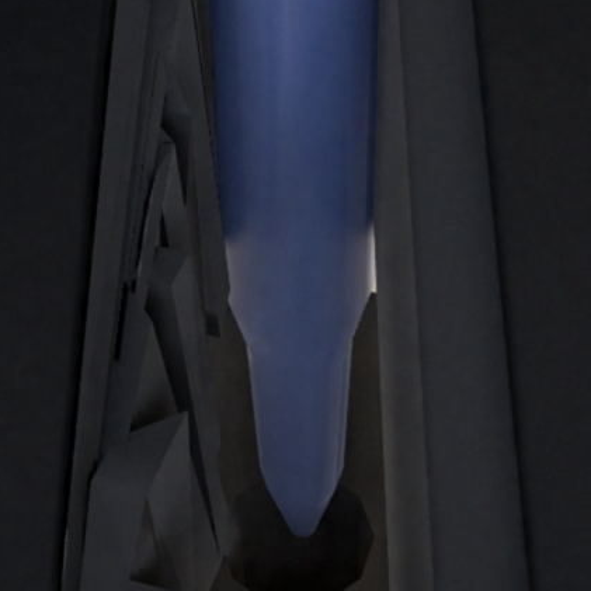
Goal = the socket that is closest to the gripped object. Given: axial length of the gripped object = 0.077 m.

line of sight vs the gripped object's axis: 34.1 degrees
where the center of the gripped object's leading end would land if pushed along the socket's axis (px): [303, 538]
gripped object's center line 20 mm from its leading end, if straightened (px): [295, 372]
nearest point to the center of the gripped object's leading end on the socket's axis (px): [296, 523]
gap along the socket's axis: 1.9 mm
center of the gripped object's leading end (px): [302, 525]
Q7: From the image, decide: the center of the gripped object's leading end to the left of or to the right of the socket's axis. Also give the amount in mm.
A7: right, 0.5 mm
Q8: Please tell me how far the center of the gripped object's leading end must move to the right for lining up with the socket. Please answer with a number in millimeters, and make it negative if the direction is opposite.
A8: -0.5
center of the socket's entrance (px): [297, 536]
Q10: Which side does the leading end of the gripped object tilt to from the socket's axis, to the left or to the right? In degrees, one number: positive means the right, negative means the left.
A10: -0.9
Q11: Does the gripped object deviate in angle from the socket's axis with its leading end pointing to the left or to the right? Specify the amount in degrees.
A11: left, 0.9 degrees
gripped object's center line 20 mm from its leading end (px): [299, 351]
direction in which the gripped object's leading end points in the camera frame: [0.03, 0.75, 0.66]
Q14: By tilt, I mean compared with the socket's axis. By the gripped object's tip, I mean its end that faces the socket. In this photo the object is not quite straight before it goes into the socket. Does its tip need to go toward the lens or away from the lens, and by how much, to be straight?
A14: Away from the lens, 4.9°
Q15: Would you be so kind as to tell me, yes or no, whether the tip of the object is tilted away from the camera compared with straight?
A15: No
